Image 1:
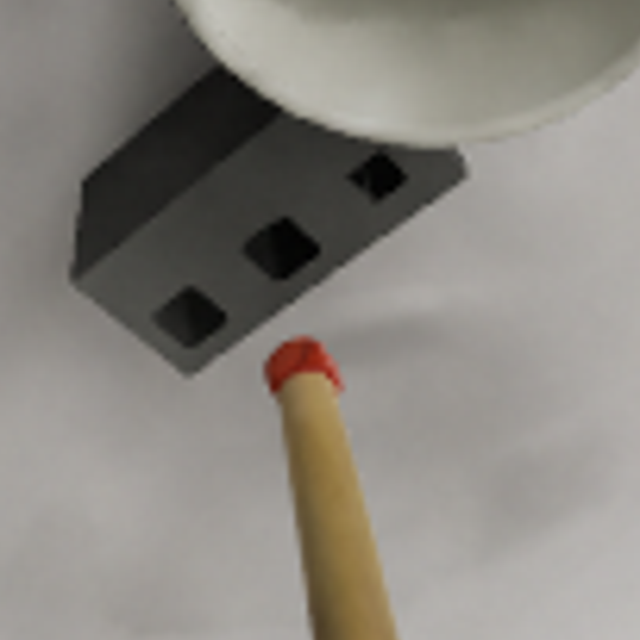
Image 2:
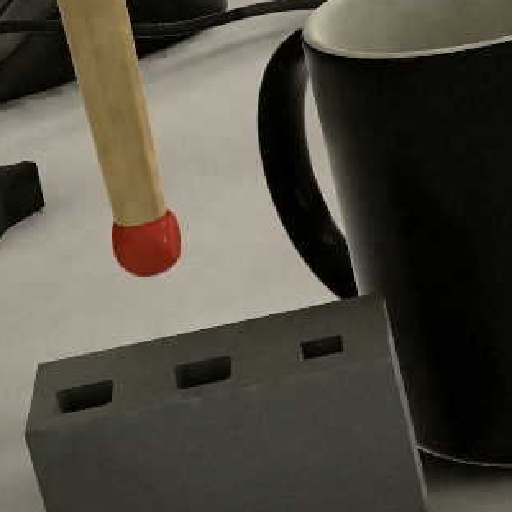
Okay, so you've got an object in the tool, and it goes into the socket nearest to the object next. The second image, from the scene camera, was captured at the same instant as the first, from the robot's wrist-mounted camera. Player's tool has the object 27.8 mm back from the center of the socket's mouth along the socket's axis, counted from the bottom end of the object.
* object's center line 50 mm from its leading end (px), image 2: (100, 40)
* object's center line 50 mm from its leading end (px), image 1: (336, 538)
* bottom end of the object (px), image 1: (299, 356)
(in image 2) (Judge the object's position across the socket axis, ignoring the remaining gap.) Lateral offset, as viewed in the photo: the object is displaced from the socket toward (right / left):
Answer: Left
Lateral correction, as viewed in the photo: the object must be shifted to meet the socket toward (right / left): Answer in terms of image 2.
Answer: Right
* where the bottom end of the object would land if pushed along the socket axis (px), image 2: (184, 389)
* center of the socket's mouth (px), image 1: (280, 249)
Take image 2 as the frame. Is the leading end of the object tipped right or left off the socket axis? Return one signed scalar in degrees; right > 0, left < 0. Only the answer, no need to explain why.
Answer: -2
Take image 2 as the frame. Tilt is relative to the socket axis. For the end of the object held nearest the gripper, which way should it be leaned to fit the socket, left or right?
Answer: left
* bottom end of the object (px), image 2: (153, 268)
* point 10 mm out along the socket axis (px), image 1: (284, 275)
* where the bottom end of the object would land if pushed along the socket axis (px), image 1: (289, 279)
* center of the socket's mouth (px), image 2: (201, 372)
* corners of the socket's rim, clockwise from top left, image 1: (237, 248), (283, 212), (324, 251), (278, 285)
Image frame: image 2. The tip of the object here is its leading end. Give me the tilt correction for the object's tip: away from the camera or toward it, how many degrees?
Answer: Toward the camera, 3°
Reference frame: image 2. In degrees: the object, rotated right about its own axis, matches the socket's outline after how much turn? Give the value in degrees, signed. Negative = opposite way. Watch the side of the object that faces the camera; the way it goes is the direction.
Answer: 11
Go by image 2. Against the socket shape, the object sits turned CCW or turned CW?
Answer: CW
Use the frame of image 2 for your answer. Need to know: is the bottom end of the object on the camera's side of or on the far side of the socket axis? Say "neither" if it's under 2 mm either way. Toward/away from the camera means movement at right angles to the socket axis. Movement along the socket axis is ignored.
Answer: camera's side
